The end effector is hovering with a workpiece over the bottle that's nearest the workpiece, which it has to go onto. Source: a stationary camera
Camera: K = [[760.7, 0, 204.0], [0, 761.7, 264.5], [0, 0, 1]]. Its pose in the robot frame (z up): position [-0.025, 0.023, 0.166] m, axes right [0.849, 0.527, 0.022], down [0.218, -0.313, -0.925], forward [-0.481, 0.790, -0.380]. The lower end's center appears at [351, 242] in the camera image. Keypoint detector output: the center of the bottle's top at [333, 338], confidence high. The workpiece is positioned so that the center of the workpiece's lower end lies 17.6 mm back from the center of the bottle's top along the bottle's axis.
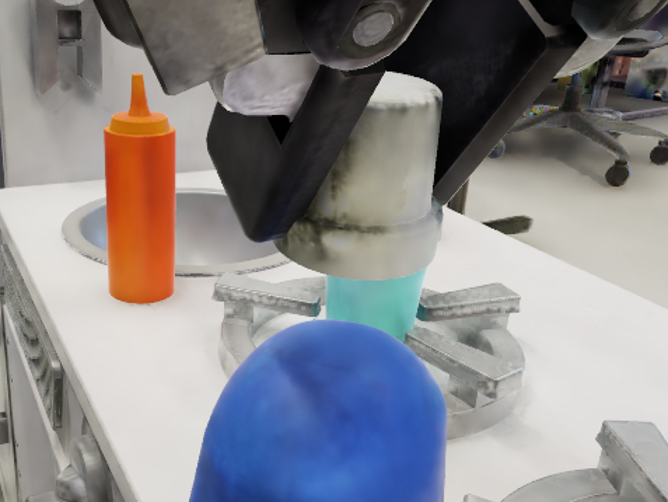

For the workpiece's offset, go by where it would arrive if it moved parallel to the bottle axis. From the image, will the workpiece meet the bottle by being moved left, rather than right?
Yes
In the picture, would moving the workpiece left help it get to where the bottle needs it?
Yes
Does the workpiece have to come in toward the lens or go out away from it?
out
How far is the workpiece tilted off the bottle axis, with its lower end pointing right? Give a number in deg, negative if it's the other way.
-2
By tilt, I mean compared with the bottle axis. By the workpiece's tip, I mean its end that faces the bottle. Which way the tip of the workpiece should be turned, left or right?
It should be turned to the right.
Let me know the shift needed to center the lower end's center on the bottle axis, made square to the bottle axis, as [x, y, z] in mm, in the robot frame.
[-1.6, 0.3, 0.0]
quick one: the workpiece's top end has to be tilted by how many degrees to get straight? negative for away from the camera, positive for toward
-6°
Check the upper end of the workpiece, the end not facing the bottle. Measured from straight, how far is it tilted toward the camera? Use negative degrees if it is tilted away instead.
6°
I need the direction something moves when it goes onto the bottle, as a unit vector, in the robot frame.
[0.00, 0.00, -1.00]
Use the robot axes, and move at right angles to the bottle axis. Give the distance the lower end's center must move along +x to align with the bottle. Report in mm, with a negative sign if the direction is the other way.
-2
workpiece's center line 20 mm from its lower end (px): [368, 118]
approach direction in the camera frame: [-0.02, 0.92, 0.38]
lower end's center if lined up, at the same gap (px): [343, 239]
